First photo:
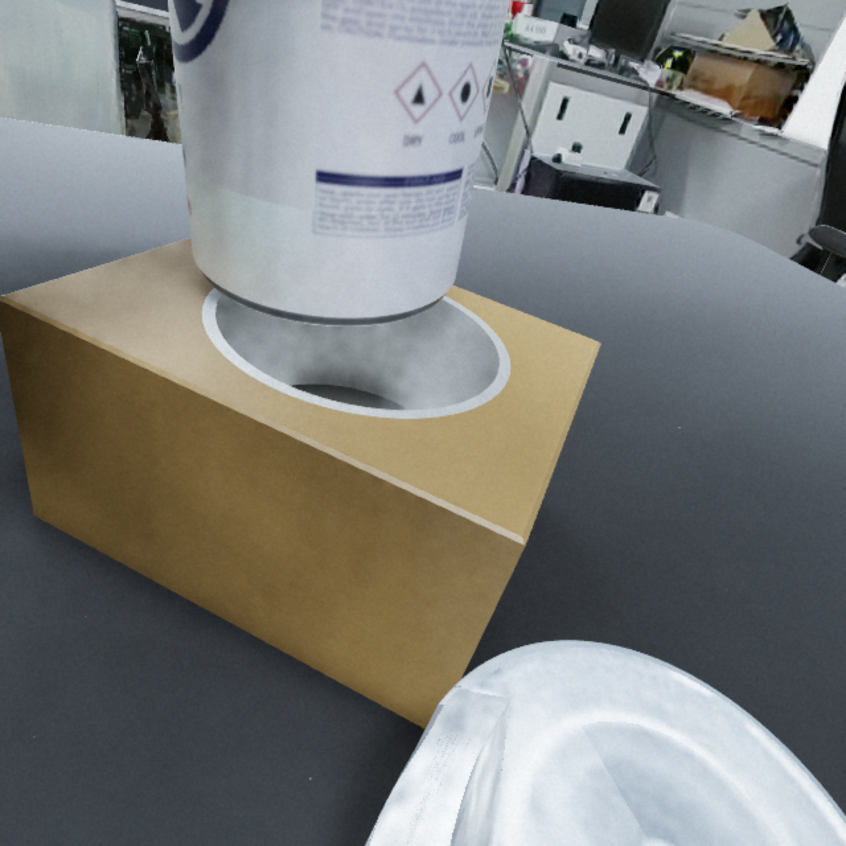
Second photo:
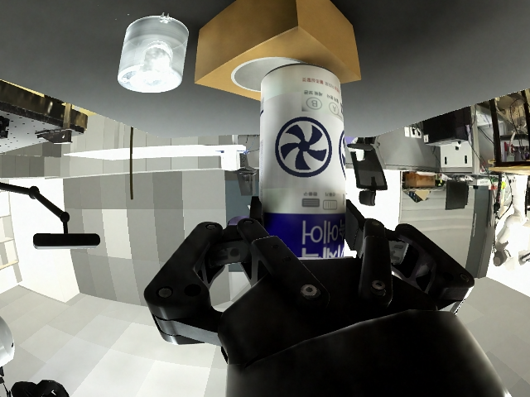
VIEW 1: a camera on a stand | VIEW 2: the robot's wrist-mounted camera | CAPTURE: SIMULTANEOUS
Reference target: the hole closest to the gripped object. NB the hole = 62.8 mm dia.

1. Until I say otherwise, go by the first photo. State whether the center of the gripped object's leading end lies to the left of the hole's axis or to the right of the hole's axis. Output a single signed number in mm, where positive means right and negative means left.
-10
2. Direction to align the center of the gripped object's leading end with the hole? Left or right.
Right
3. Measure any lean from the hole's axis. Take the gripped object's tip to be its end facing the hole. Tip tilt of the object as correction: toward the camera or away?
As correction, the tip should be tilted 4° toward the camera.
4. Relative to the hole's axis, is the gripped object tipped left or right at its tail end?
Left
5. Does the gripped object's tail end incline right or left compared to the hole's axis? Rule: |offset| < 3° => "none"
Left
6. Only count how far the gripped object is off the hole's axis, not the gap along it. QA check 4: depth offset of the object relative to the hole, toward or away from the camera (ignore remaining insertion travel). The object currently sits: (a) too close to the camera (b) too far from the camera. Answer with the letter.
b
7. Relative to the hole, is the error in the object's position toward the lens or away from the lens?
Away from the lens
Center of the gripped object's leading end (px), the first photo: (328, 264)
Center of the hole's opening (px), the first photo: (364, 327)
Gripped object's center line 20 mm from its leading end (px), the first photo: (333, 178)
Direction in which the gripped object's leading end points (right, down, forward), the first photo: [-0.15, 0.77, 0.62]
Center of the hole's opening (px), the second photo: (274, 77)
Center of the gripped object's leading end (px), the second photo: (300, 83)
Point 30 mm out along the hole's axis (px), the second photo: (275, 113)
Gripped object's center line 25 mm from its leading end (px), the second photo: (301, 112)
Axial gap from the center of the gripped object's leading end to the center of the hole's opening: 6 mm
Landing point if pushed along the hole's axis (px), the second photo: (300, 76)
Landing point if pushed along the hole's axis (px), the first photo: (325, 287)
